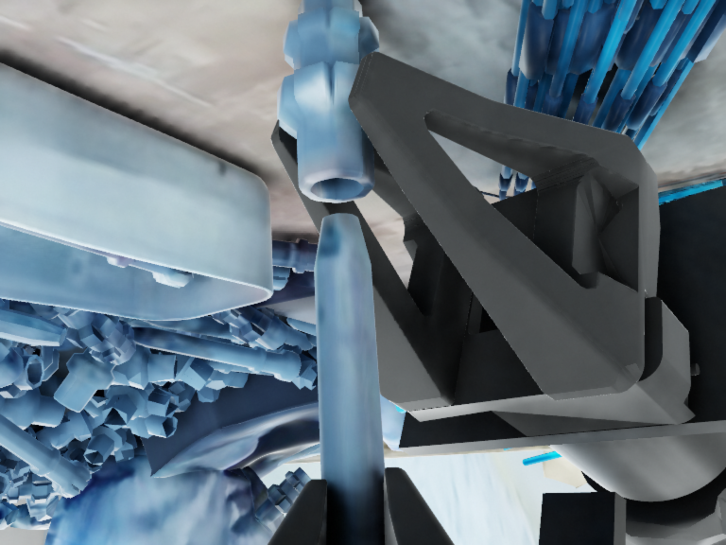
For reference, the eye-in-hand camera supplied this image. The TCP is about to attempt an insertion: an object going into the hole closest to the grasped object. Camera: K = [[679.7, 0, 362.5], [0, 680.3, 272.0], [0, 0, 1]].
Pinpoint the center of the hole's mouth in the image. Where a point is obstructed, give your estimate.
(337, 188)

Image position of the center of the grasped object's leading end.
(340, 219)

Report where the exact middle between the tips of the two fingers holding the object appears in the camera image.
(355, 504)

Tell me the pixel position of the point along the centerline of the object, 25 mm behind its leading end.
(347, 353)

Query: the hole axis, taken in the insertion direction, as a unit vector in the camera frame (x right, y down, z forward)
[-0.06, -0.96, 0.28]

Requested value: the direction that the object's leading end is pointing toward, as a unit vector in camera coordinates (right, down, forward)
[-0.06, -0.96, 0.28]

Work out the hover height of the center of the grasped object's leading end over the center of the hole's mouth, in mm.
9.3 mm

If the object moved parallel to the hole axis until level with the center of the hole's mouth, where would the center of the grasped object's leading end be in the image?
(337, 173)

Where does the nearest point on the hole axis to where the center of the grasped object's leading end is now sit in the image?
(339, 232)

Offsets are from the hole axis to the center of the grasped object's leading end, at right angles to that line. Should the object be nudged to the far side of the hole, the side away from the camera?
Yes

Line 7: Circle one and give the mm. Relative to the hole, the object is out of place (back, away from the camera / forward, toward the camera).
Forward, toward the camera, 7.0 mm

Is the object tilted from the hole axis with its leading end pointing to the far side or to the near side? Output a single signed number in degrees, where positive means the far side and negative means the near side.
0

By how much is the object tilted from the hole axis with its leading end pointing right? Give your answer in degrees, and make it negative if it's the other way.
0
